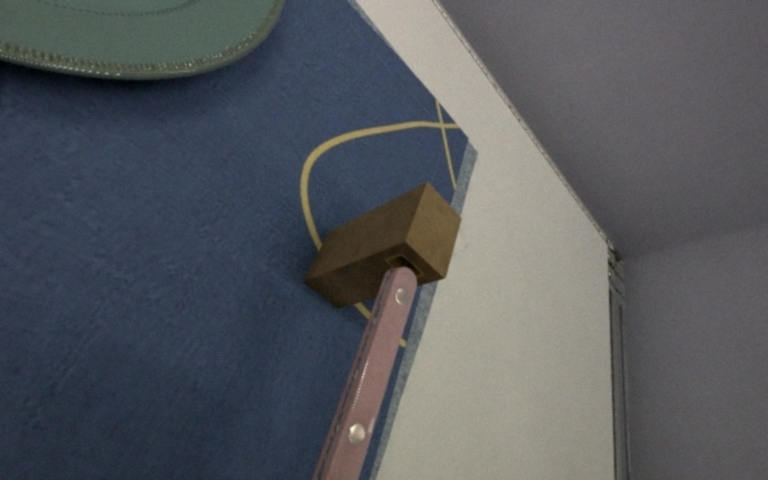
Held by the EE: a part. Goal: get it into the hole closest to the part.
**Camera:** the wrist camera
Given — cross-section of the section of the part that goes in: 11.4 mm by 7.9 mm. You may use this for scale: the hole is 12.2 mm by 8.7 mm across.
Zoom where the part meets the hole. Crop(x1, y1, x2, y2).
crop(340, 220, 490, 370)
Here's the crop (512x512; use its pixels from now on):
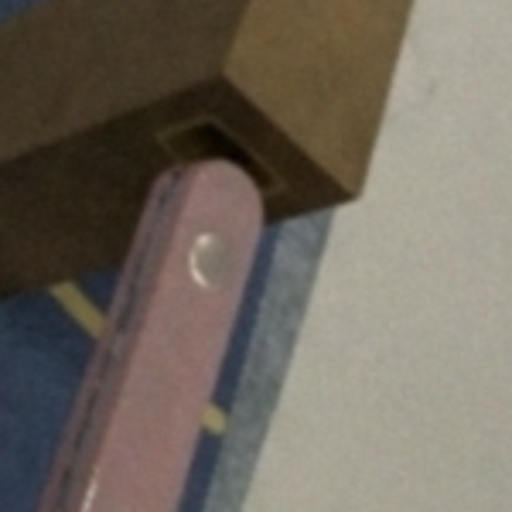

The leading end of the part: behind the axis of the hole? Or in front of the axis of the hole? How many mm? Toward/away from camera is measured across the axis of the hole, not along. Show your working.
Leading end at (219, 171), hole at (220, 161)
Gap along the axis ≈ 4.6 mm
Pushed straight in, it lands at (230, 139)
Its miss has a component of 23.9 px toward the viewer
Scale that way ≈ 5.03 px/mm
Offset = 23.9 / 5.03 = 4.8 mm
So: 4.8 mm in front

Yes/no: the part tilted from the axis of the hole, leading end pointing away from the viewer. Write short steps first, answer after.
If it were straight, the part would be seen about 56° from end-on
It's seen about 65° from end-on
Its rear end leans 65 - 56 = 9° away from the viewer, so its leading end points toward the viewer
So: no

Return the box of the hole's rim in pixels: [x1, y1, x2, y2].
[159, 120, 281, 200]

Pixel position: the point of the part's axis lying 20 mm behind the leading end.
(164, 336)

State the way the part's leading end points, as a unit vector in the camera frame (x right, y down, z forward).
[0.31, -0.82, 0.48]

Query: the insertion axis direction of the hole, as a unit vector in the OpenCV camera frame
[0.30, -0.74, 0.60]
